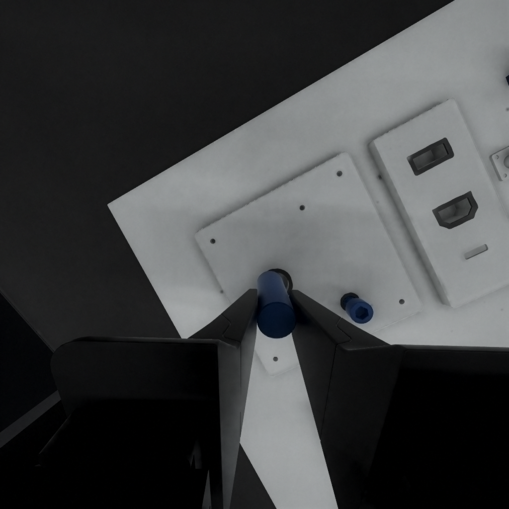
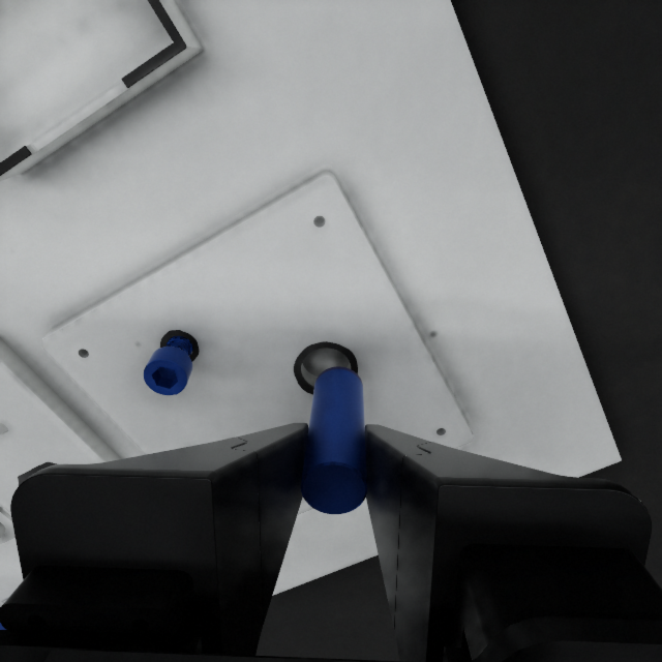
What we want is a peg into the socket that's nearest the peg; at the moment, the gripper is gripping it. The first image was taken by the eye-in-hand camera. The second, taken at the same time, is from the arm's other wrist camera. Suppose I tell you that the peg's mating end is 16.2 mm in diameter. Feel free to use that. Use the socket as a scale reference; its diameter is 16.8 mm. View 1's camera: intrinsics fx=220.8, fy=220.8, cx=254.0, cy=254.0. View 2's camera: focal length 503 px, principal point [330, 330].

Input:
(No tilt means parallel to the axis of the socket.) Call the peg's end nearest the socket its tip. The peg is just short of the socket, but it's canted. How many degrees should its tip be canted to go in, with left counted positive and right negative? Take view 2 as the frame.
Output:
+3°

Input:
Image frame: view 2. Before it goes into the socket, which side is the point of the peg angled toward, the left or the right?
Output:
It's angled toward the right.

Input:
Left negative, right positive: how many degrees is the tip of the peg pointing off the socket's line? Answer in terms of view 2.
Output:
3°

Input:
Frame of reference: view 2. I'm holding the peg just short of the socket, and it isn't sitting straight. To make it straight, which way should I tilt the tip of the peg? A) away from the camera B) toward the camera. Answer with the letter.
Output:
B

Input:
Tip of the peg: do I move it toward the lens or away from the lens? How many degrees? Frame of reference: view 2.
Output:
Toward the lens, 5°

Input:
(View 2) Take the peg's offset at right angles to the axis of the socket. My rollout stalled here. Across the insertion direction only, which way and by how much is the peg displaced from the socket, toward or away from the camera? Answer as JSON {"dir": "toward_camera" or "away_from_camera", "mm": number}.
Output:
{"dir": "away_from_camera", "mm": 2.9}

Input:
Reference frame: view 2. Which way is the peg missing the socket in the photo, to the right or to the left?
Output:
It's missing it to the right.
